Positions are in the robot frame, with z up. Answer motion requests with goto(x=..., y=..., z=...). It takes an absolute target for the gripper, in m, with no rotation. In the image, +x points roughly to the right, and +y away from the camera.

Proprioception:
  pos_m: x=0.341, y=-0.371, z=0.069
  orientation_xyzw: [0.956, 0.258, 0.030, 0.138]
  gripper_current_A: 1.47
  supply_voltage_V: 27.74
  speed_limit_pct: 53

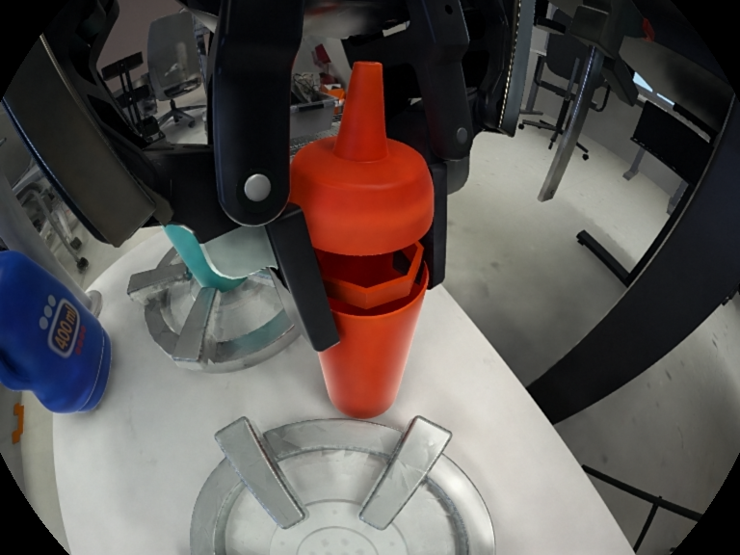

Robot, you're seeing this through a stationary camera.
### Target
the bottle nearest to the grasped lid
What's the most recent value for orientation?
[0.956, 0.258, 0.030, 0.138]
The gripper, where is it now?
x=0.341, y=-0.371, z=0.069
